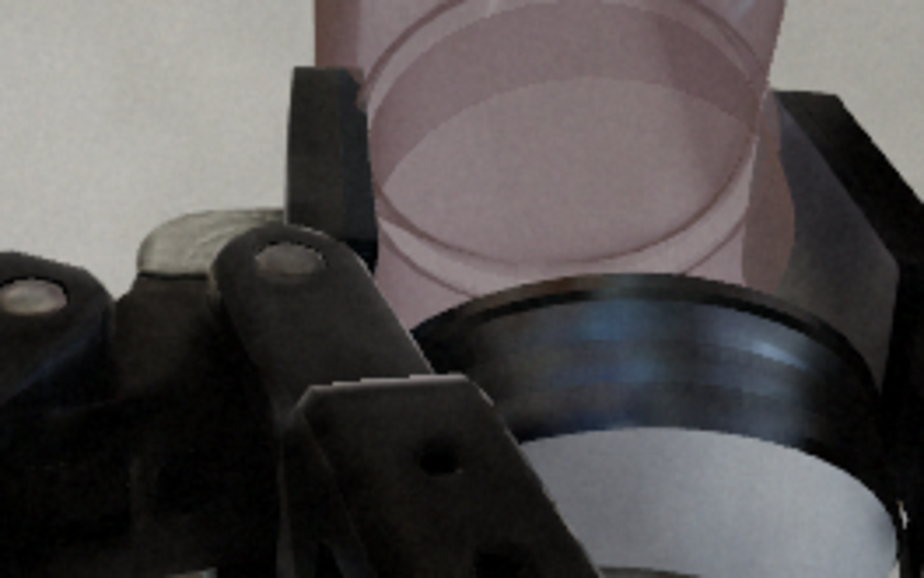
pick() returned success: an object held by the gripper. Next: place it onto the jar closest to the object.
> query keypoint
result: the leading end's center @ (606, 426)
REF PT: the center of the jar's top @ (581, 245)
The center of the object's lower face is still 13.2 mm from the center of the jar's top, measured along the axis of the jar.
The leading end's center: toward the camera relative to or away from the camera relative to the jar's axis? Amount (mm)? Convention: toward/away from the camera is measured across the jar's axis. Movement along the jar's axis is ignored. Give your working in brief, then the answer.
Leading end at (606, 426), jar at (581, 245)
Gap along the axis ≈ 13.2 mm
Pushed straight on, it lands at (589, 307)
Its miss has a component of 63.0 px away from the camera
Scale that way ≈ 8.11 px/mm
Offset = 63.0 / 8.11 = 7.8 mm
So: 7.8 mm away
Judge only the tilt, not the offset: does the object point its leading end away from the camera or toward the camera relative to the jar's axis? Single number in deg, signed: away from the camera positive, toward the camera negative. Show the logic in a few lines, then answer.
Leading end at (606, 426)
10 mm back along its center line: (618, 542)
If it were straight, that would be at (621, 529)
The difference has a component of 13.4 px away from the camera
At about 8.14 px/mm, that's 13.4 / 8.14 = 1.6 mm
Its tail end leans asin(1.6 / 10) = 9° that way, so its leading end points toward the camera
So: -9
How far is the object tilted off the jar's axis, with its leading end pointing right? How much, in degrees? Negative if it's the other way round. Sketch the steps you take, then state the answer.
Leading end at (606, 426)
10 mm back along its center line: (618, 542)
If it were straight, that would be at (621, 529)
The difference has a component of 4.3 px left
At about 12.85 px/mm, that's 4.3 / 12.85 = 0.3 mm
Its tail end leans asin(0.3 / 10) = 2° that way, so its leading end points right
So: 2
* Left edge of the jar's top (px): (370, 269)
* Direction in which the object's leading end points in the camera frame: [0.03, -0.67, 0.74]
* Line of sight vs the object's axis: 60°
